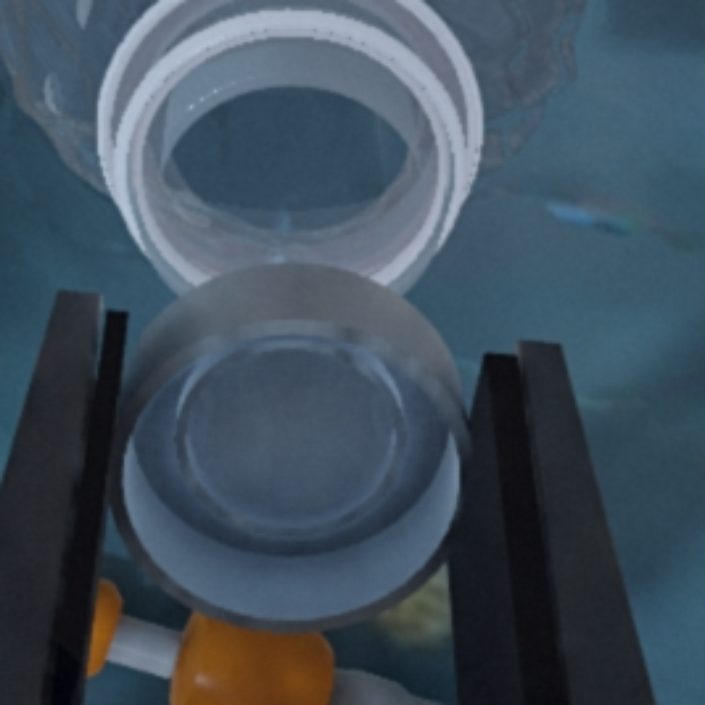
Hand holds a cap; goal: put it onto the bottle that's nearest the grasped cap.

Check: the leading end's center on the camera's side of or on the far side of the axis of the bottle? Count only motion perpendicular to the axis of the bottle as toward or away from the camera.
far side
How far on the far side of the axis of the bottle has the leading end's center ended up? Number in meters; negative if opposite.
0.0203
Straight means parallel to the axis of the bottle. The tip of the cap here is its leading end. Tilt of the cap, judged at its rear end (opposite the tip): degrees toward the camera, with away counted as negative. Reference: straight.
4°
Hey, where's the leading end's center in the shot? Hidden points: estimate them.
[290, 412]
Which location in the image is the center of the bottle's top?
[291, 206]
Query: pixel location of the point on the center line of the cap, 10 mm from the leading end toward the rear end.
[291, 469]
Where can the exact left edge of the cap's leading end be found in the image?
[116, 415]
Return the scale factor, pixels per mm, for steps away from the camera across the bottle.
9.1
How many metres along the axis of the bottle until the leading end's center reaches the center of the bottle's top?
0.0053 m
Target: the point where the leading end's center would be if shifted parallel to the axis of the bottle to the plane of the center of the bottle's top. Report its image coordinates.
[289, 381]
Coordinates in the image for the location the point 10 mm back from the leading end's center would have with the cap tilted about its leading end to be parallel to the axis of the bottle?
[290, 475]
